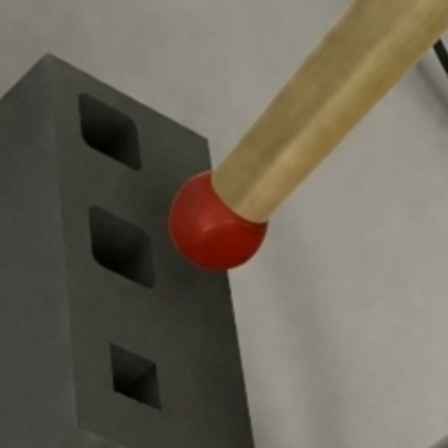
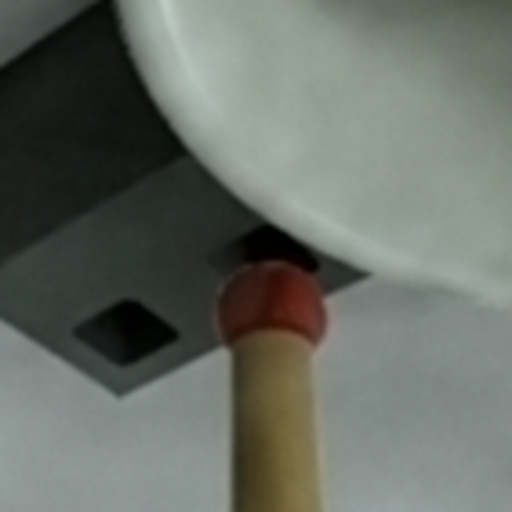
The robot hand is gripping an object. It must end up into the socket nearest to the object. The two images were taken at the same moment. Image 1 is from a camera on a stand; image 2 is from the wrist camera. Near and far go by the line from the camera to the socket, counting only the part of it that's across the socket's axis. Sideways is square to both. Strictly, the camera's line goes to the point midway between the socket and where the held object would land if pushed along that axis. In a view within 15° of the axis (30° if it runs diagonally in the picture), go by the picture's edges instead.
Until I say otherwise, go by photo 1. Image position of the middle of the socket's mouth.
(121, 246)
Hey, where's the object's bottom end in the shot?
(193, 248)
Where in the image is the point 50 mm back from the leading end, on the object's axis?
(398, 15)
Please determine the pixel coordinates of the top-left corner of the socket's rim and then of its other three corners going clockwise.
(87, 201), (149, 231), (156, 292), (92, 262)
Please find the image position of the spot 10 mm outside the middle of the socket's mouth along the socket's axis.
(162, 211)
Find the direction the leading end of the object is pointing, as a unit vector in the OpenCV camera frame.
[-0.55, 0.64, 0.53]
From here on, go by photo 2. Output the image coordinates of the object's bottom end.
(270, 277)
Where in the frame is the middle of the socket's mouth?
(263, 262)
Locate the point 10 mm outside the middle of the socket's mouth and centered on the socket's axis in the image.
(268, 313)
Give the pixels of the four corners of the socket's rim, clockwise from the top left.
(199, 257), (272, 219), (325, 267), (254, 302)
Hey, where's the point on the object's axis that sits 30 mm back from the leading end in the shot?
(277, 469)
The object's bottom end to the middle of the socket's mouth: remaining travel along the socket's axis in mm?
10.0 mm
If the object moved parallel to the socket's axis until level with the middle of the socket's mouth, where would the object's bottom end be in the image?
(264, 226)
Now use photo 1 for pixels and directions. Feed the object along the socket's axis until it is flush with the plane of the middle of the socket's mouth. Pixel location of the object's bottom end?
(152, 282)
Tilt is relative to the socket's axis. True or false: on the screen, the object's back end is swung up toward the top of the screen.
True
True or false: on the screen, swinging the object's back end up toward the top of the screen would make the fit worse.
True
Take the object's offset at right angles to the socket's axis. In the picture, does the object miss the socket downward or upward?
It misses downward in the picture.
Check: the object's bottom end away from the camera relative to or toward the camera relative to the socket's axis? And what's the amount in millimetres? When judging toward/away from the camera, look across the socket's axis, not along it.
away, 0.1 mm
